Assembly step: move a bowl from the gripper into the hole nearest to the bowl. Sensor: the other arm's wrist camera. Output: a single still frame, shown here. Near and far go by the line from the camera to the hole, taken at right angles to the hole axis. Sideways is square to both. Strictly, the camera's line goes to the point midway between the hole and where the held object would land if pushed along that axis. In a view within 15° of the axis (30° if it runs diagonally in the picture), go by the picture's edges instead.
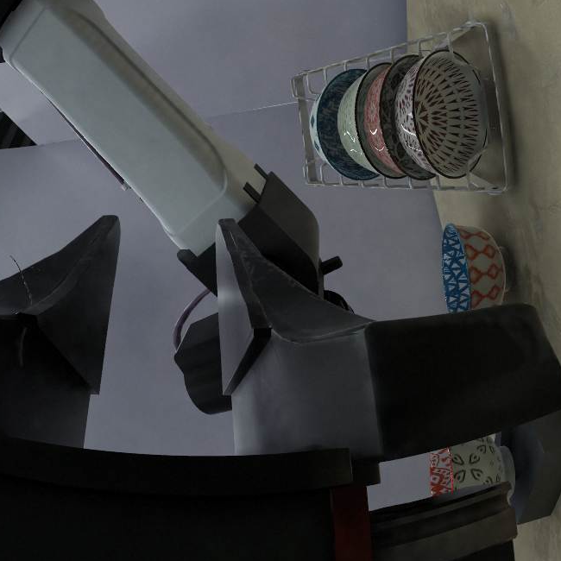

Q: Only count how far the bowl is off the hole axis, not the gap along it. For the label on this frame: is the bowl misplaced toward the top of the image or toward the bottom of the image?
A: Bottom

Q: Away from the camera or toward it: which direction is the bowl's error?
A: Toward the camera.
